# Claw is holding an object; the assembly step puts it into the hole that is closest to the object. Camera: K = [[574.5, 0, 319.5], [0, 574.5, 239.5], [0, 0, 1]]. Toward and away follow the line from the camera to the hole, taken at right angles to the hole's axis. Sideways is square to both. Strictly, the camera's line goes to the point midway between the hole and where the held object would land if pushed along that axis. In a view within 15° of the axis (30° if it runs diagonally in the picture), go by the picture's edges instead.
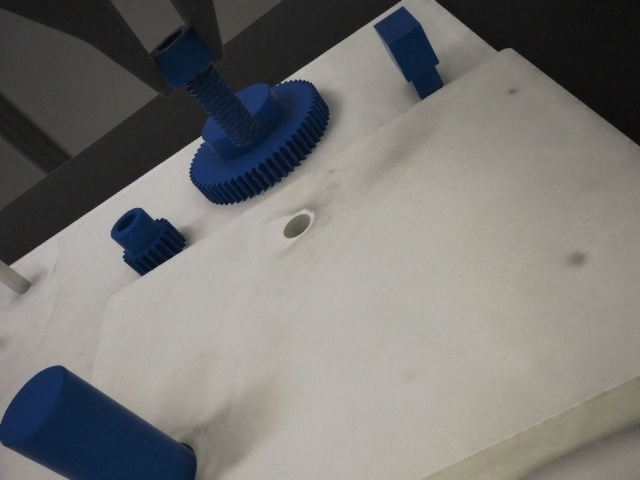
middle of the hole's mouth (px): (296, 225)
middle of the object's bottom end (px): (248, 136)
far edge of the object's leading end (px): (244, 131)
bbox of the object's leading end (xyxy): [234, 124, 261, 147]
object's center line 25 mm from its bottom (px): (178, 52)
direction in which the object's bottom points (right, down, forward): [0.54, 0.63, 0.55]
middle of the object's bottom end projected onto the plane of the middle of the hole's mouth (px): (317, 222)
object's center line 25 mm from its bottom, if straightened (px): (180, 51)
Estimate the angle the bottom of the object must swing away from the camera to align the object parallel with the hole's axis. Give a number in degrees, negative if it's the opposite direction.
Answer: 1
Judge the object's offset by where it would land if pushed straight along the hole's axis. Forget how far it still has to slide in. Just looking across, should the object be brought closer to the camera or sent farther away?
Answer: farther away
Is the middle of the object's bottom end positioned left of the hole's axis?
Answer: no
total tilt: 2 degrees
